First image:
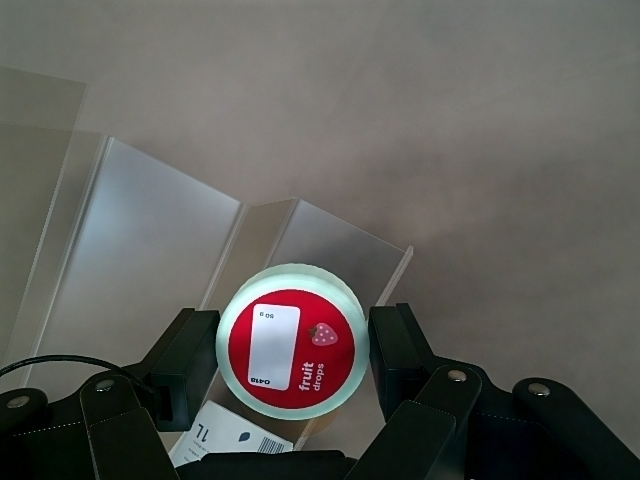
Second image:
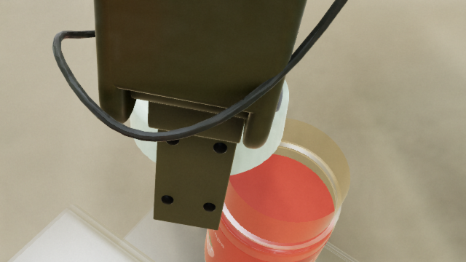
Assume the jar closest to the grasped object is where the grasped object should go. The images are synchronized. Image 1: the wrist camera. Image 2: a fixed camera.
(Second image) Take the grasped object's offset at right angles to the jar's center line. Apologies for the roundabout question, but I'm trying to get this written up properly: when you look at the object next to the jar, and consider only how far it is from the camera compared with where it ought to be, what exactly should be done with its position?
Move it closer to the camera
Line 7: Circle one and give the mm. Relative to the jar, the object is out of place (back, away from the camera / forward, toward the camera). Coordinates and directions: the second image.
Back, away from the camera, 3.2 mm
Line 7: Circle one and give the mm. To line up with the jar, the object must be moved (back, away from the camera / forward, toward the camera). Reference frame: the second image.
Forward, toward the camera, 3.2 mm
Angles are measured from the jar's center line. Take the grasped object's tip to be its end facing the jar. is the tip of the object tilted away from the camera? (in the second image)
no
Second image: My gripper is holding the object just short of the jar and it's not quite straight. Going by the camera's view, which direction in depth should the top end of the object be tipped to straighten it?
Toward the camera
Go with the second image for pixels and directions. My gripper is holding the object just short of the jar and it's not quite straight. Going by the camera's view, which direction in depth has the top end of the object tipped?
Away from the camera
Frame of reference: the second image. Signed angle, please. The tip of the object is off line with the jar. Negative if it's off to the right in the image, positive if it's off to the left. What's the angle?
-5°
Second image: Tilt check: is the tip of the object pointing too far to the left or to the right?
right
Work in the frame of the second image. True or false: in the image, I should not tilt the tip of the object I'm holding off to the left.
False
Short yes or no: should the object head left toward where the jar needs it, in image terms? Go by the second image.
No
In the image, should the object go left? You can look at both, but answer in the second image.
No
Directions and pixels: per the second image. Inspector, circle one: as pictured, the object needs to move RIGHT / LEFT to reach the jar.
Right
